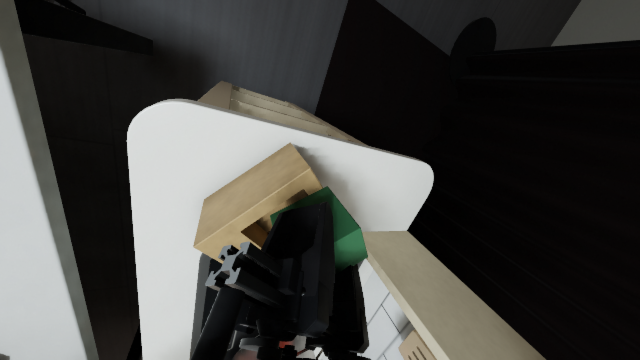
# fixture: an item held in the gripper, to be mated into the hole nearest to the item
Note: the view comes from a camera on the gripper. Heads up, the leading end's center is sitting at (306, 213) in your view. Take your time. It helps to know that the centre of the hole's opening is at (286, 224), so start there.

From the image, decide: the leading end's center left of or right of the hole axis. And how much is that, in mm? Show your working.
Leading end at (306, 213), hole at (286, 224)
Gap along the axis ≈ 1.2 mm
Pushed straight in, it lands at (305, 212)
Its miss has a component of 22.2 px right
Scale that way ≈ 1.62 px/mm
Offset = 22.2 / 1.62 = 13.7 mm
=> right, 13.7 mm
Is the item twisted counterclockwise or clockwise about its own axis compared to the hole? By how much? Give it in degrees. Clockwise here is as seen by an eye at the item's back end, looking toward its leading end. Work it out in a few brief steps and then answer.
Across its leading end, its midline runs from (278, 228) to (332, 200)
Matched to the hole, that would run from (280, 231) to (331, 196)
So it's rolled about 9° clockwise
=> clockwise, 9°
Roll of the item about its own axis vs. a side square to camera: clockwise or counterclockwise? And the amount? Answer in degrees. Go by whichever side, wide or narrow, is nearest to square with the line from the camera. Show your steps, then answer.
Across its leading end, its midline runs from (278, 228) to (332, 200)
Square to the camera, that would run from (278, 228) to (332, 200)
So it's rolled about 0°
=> 0°
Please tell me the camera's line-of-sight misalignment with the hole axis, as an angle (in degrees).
43°
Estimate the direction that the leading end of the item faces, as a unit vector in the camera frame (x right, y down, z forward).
[-0.37, -0.48, 0.80]
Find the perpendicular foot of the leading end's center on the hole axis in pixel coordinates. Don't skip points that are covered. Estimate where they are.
(286, 225)
